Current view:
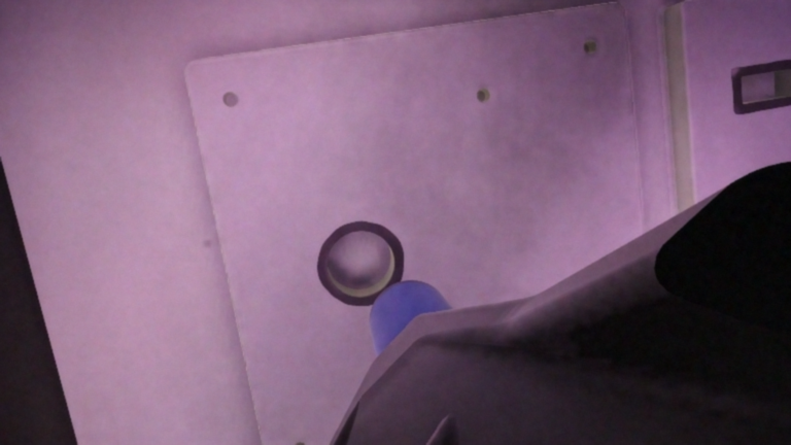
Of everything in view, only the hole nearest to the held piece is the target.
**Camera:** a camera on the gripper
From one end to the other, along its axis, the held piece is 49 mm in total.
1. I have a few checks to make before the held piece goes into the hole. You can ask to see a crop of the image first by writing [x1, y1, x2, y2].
[280, 160, 520, 400]
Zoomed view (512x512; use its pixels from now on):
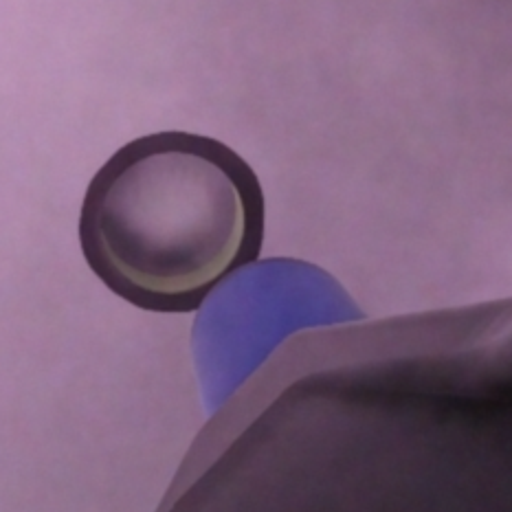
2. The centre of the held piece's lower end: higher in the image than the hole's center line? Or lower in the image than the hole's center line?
Lower
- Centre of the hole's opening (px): [172, 223]
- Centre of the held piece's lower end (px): [276, 341]
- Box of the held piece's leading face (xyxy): [189, 256, 361, 424]
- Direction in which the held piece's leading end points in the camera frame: [-0.12, -0.12, 0.99]
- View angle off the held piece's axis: 19°
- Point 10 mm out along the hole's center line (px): [179, 243]
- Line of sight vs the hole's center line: 13°
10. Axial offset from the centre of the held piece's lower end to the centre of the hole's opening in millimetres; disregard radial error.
Unclear when looking along the axis: about 28 to 43 mm. A side view would settle it.
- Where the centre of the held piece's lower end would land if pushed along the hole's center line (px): [232, 255]
